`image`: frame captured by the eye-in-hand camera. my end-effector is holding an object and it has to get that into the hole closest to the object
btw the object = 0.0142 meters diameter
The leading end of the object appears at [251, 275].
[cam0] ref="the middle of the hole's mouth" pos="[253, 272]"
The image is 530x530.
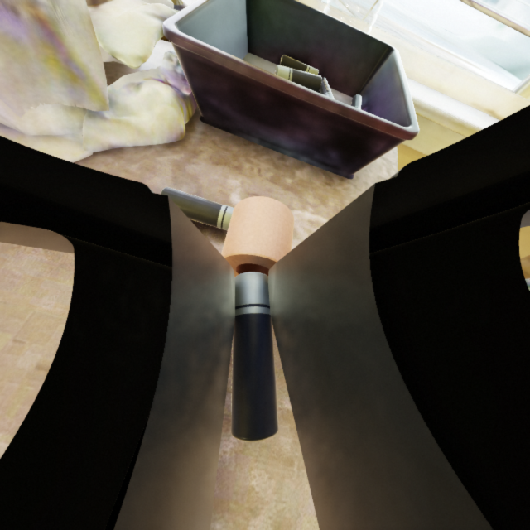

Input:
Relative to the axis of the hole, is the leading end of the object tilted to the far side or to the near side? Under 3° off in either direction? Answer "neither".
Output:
neither
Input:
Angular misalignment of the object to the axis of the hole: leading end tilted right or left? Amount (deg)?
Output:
Left, 11°
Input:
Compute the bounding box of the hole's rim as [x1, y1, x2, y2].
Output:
[235, 263, 272, 280]
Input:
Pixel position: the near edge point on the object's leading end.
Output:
[252, 268]
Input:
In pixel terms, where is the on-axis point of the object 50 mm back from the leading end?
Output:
[255, 434]
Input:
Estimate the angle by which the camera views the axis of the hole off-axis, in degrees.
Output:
66°
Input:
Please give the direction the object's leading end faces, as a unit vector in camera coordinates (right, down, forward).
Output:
[-0.05, -0.90, 0.43]
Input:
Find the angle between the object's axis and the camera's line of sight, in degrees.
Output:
68°
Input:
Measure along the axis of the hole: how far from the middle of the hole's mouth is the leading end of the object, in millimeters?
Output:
2 mm
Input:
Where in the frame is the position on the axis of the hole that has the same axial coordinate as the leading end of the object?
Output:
[253, 277]
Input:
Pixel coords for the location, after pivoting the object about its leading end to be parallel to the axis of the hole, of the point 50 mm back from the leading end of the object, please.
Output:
[222, 434]
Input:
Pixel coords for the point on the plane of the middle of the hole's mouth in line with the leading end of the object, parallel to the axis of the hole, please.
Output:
[252, 270]
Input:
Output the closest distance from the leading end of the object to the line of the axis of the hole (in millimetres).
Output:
2 mm
